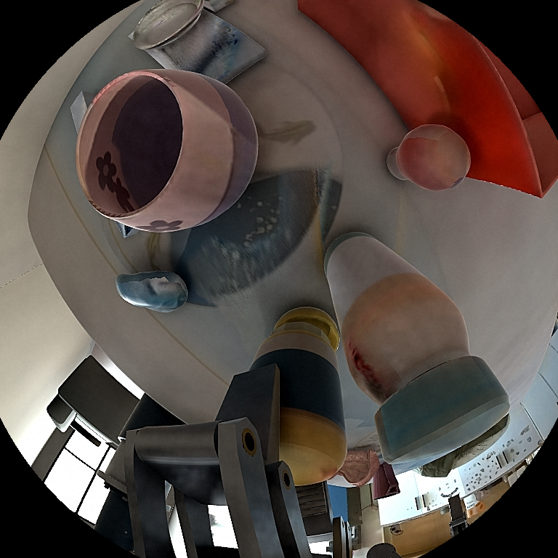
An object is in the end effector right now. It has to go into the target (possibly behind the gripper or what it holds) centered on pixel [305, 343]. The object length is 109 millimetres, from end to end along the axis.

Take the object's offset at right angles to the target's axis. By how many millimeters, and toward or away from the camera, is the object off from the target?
4.5 mm toward the camera.
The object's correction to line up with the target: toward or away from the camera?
Away
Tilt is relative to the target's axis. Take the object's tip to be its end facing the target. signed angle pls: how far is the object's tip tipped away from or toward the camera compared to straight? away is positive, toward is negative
+8°
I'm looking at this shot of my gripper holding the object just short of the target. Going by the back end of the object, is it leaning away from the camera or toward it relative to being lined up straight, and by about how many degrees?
Toward the camera, 8°
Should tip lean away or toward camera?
toward
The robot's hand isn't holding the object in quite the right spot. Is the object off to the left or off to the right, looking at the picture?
It's off to the left.
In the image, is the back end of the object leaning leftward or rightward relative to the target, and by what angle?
Leftward, 4°
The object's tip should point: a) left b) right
a
